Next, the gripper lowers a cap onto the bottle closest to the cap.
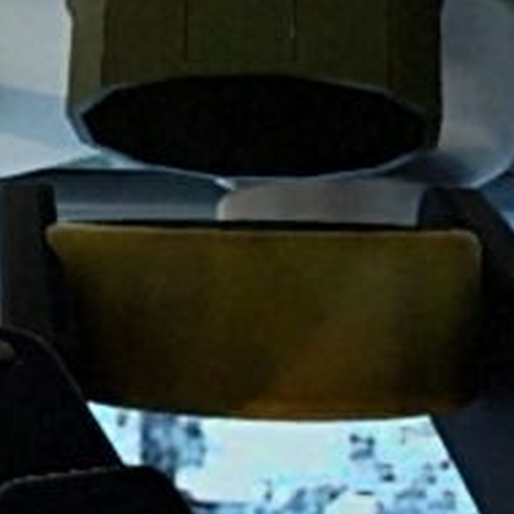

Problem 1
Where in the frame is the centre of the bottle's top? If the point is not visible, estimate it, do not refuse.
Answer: (251, 133)
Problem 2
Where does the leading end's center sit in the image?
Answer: (255, 222)
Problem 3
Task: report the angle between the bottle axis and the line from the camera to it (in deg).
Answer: 72
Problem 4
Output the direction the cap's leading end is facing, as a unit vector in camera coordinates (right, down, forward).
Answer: [0.02, -1.00, 0.08]
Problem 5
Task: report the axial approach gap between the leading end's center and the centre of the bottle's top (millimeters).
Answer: 8
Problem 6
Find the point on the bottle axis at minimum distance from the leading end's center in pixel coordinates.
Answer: (250, 213)
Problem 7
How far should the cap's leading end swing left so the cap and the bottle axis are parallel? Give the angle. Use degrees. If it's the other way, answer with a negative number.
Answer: 0
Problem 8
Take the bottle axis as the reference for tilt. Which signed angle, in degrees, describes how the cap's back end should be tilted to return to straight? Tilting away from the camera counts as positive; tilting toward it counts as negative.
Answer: -16°
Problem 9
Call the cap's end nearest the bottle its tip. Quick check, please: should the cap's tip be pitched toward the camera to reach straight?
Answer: No
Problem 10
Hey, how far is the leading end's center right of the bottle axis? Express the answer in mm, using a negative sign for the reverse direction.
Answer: 0
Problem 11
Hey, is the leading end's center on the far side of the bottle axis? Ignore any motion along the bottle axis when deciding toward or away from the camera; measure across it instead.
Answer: yes
